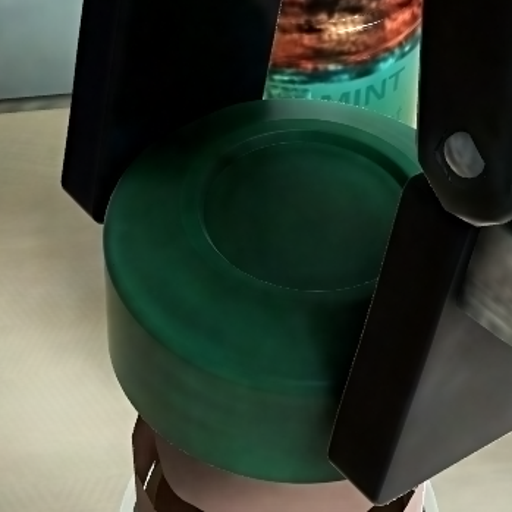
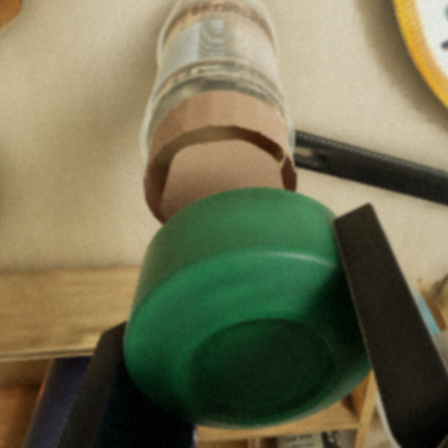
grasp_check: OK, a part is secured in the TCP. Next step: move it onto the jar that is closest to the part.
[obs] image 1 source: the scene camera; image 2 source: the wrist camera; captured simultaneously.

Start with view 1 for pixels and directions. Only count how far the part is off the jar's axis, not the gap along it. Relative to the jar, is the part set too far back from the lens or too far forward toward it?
Too far forward toward the lens, 5 mm.
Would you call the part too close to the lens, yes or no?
Yes
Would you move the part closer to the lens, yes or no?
No
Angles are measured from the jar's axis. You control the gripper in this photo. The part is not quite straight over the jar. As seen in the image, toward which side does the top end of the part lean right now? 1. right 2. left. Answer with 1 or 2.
1
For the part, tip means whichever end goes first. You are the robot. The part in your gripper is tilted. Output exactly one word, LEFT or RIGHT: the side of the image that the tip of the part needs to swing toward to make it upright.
RIGHT
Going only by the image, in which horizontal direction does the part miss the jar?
Rightward
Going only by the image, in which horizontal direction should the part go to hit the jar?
Leftward
